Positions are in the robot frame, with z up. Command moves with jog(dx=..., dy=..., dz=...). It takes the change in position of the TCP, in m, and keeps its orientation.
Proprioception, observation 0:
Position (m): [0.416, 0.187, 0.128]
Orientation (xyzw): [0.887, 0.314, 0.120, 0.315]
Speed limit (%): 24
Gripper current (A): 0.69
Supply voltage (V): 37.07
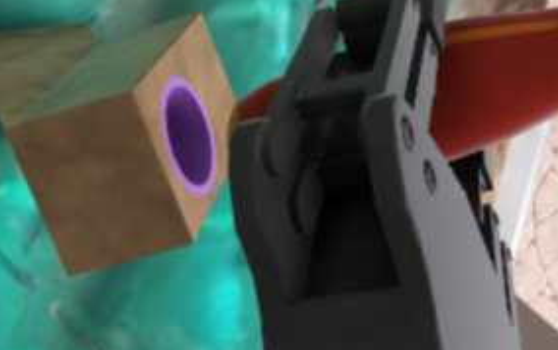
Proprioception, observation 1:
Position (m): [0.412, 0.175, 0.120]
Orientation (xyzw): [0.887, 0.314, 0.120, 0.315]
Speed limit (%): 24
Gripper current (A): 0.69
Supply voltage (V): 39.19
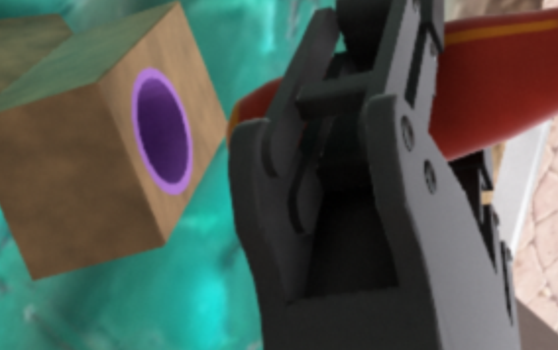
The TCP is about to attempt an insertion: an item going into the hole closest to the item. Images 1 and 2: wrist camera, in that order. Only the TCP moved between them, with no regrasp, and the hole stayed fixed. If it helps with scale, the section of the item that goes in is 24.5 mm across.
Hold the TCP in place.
jog(dx=0.000, dy=0.000, dz=0.000)
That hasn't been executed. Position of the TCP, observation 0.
[0.416, 0.187, 0.128]
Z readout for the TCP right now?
0.120 m
